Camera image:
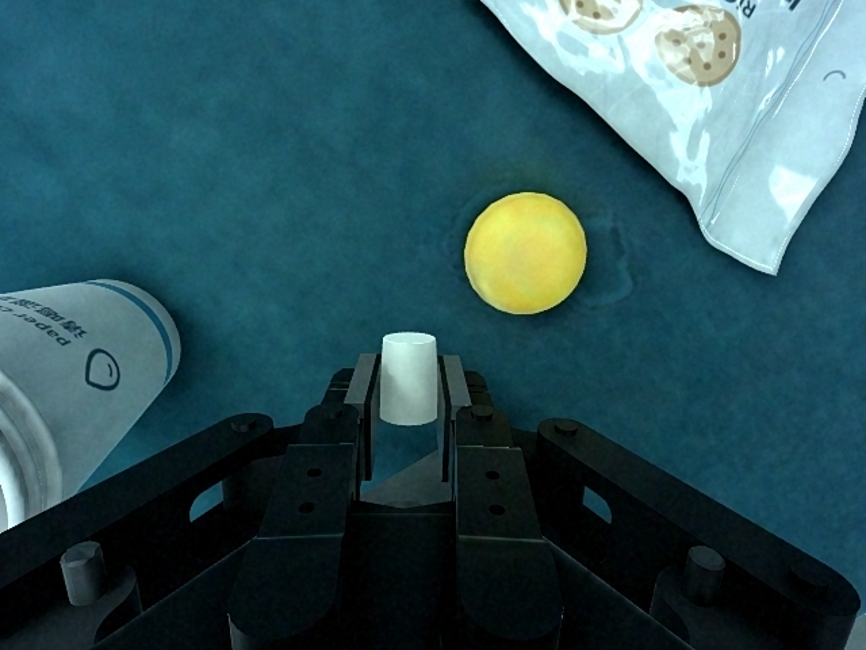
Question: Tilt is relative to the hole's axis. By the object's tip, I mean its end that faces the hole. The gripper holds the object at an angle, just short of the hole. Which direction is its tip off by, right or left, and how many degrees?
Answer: Right, 9 degrees
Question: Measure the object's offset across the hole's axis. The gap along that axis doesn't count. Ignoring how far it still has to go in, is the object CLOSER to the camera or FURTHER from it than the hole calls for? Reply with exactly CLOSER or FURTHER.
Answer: FURTHER
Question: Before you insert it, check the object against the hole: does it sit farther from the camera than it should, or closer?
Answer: Farther
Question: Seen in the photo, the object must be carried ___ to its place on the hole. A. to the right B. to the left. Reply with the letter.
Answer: A
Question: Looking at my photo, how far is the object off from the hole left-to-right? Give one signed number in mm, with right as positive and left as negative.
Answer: -5.8 mm
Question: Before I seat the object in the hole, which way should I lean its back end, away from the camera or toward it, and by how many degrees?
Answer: Toward the camera, by 5 degrees.
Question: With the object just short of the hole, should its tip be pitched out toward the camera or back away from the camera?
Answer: Back away from the camera
